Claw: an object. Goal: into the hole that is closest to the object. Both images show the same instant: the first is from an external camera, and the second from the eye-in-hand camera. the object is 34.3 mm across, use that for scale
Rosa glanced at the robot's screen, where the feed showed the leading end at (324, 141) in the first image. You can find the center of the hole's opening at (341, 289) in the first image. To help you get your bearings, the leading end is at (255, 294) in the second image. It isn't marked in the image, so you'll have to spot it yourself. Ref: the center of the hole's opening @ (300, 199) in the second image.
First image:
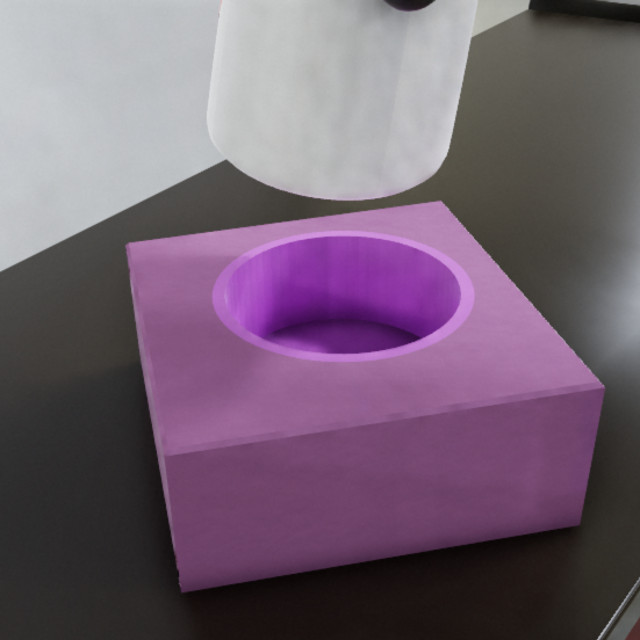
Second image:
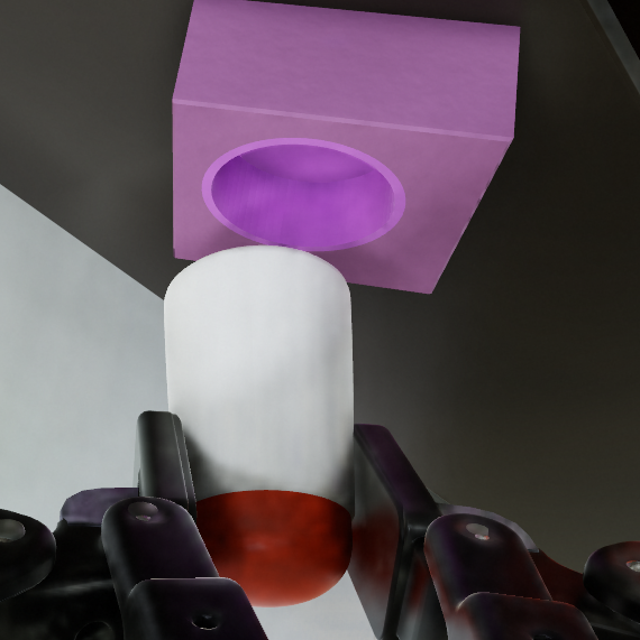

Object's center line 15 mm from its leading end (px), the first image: (341, 41)
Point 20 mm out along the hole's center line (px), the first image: (341, 165)
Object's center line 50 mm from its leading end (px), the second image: (264, 548)
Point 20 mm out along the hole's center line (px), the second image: (287, 289)
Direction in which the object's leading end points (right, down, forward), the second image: [0.06, -0.87, 0.48]
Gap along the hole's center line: 21.6 mm
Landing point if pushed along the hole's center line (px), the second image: (271, 198)
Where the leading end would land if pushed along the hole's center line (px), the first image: (325, 272)
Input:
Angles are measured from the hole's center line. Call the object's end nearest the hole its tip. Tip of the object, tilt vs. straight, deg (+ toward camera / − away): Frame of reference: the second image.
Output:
-6.3°
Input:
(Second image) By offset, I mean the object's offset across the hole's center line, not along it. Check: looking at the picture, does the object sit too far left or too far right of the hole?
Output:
Too far left
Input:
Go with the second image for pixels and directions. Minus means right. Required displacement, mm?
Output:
-5.7 mm
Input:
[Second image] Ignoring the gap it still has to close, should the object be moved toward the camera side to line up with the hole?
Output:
Yes
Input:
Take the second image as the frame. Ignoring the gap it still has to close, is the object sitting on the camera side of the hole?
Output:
No
